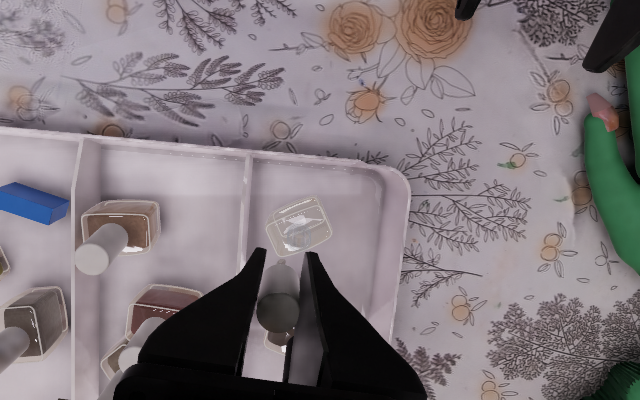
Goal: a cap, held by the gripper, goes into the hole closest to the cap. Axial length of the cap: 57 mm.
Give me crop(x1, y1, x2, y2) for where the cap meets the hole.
crop(230, 210, 330, 310)
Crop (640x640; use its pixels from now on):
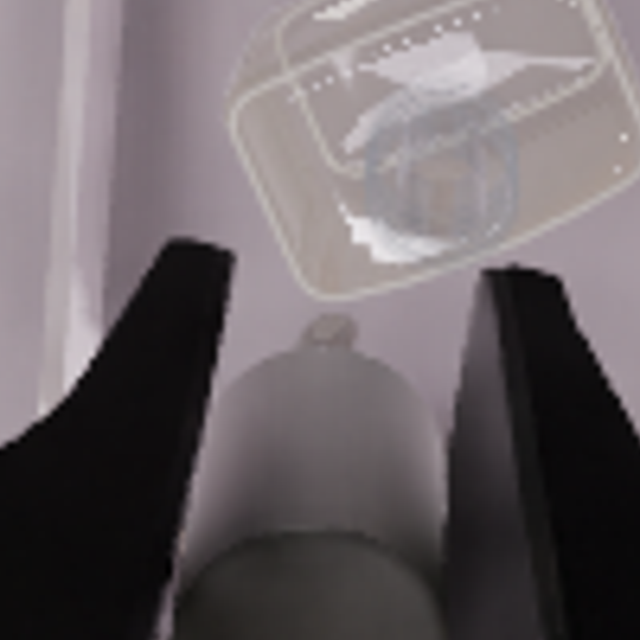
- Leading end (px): (326, 325)
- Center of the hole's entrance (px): (441, 200)
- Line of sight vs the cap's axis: 18 degrees
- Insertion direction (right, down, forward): [-0.04, -0.21, 0.98]
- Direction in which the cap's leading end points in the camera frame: [-0.06, -0.20, 0.98]
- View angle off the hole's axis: 17 degrees
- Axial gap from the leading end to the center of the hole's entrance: 5 mm
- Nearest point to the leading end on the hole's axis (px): (441, 218)
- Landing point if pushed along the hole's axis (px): (328, 305)
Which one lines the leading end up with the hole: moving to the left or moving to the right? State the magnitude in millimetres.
8 mm right
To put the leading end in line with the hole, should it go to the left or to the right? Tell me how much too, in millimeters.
8 mm right
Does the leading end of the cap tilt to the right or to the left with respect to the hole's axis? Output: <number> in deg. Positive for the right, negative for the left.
-1
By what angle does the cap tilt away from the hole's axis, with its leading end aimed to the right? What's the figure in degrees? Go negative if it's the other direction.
-1
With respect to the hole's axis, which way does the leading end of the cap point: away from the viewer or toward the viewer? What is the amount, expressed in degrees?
1 degree away
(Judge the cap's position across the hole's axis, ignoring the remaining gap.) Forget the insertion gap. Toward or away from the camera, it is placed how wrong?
Too far away from the camera
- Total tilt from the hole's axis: 1 degree
